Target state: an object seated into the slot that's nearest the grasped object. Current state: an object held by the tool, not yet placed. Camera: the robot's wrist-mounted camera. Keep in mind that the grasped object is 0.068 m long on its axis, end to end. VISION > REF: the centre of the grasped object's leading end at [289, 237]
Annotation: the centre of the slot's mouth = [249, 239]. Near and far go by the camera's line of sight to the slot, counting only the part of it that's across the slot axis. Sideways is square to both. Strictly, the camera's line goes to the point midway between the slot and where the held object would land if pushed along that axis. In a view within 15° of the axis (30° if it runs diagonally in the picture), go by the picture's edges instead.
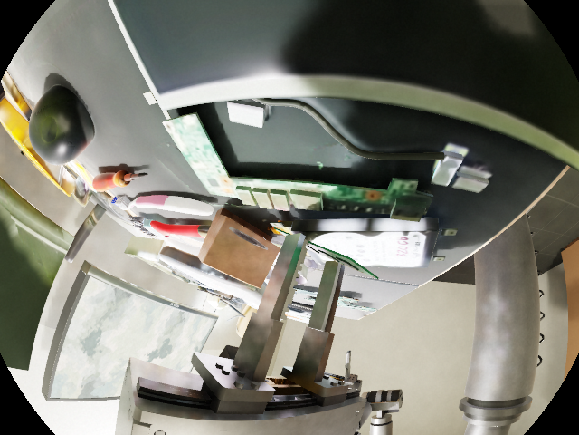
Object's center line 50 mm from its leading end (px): [340, 259]
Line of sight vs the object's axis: 35 deg
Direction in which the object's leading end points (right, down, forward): [-0.53, -0.15, 0.84]
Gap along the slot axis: 27 mm
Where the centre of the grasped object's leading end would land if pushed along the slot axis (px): [271, 232]
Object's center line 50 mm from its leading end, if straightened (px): [341, 253]
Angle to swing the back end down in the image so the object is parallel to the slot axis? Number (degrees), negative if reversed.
-4
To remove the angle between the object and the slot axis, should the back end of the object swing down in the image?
No
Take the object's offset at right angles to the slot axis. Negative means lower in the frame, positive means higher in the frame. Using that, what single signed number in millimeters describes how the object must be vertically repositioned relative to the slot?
-11 mm
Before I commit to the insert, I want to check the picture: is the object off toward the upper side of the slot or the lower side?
It's off toward the upper side in the picture.
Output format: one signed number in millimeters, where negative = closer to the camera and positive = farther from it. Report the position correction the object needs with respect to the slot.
-16
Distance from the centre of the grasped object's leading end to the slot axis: 20 mm
